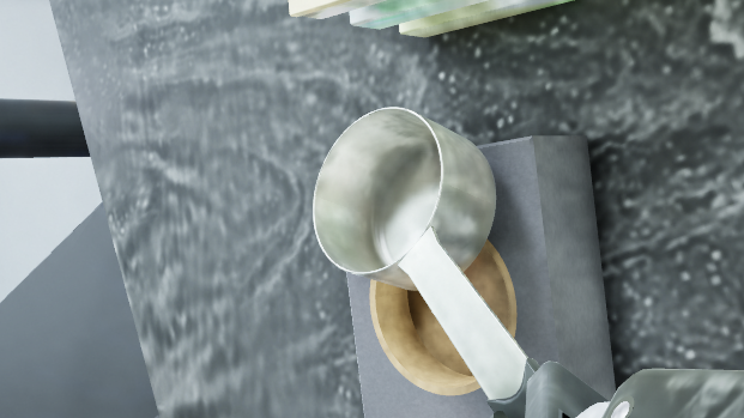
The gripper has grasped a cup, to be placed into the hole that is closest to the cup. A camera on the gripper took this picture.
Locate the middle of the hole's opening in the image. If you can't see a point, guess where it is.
(439, 305)

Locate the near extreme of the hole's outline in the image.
(508, 296)

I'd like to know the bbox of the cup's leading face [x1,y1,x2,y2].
[376, 139, 499, 290]

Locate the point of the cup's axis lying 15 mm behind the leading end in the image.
(397, 198)

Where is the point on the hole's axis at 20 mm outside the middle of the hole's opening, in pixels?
(393, 316)

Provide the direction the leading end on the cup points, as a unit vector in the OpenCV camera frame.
[0.63, 0.21, 0.74]

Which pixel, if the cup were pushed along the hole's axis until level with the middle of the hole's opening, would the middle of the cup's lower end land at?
(453, 211)

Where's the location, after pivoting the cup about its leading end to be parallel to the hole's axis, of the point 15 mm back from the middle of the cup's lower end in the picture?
(399, 217)

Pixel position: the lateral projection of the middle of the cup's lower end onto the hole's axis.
(420, 310)

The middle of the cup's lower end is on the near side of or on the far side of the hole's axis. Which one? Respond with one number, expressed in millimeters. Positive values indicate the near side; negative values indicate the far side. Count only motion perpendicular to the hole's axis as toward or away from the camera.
10.3

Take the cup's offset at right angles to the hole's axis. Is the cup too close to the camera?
Yes.

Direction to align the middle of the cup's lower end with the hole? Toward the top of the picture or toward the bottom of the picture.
Down
